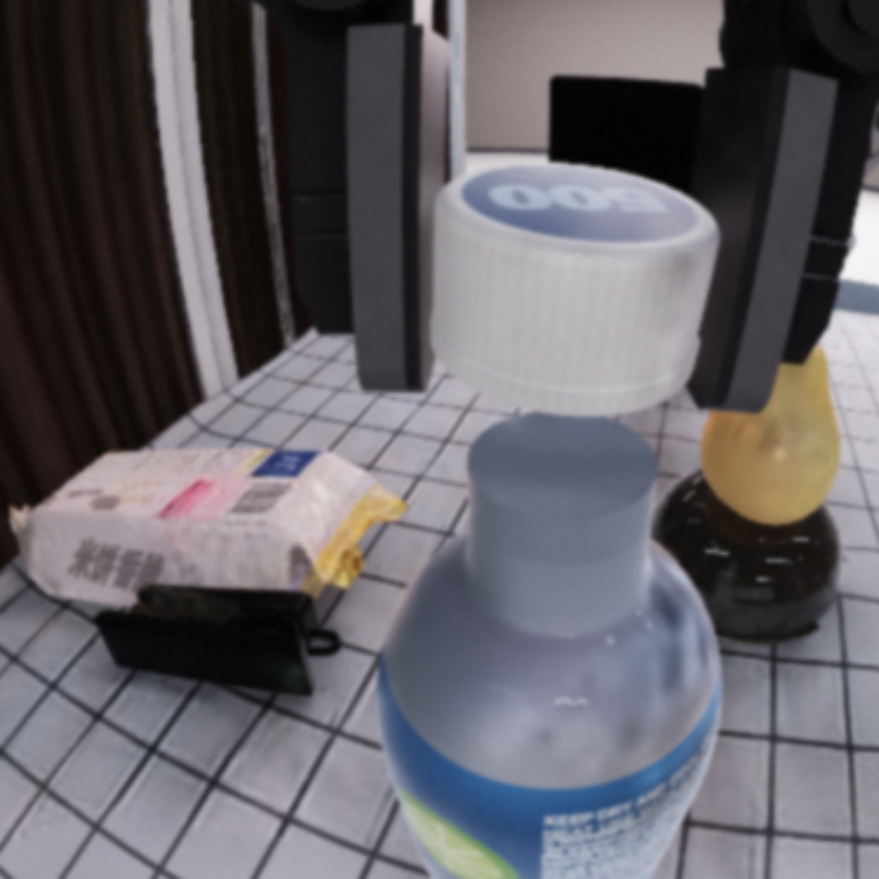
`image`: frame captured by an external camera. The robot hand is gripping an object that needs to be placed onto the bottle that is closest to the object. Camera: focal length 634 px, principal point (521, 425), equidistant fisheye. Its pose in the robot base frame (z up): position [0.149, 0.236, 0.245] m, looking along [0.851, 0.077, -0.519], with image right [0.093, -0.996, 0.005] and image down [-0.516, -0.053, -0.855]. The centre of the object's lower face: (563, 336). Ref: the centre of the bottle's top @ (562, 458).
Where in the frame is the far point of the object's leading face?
(566, 280)

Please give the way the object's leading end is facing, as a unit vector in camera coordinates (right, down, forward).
[-0.07, 0.78, 0.62]

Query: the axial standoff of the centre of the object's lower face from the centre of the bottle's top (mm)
17.1 mm

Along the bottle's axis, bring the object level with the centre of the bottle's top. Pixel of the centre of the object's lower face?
(558, 456)

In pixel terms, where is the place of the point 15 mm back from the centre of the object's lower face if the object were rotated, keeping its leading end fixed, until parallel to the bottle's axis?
(567, 210)

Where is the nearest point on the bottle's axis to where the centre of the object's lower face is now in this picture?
(568, 337)

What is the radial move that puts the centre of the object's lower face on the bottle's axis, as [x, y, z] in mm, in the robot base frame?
[-0.2, -0.6, 0.0]

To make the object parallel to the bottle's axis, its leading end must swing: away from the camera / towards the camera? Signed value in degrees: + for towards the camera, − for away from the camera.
7

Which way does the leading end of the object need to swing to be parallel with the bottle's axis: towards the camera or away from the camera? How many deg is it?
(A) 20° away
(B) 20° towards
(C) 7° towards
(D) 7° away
C

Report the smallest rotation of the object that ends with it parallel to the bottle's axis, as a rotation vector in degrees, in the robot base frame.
[-5, 7, 0]

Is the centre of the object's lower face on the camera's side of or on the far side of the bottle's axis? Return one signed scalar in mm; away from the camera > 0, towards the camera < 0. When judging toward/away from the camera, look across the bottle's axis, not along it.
0.3

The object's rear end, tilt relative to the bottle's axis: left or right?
Right

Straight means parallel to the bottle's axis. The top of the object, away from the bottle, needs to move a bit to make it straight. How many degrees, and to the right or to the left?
4° to the left
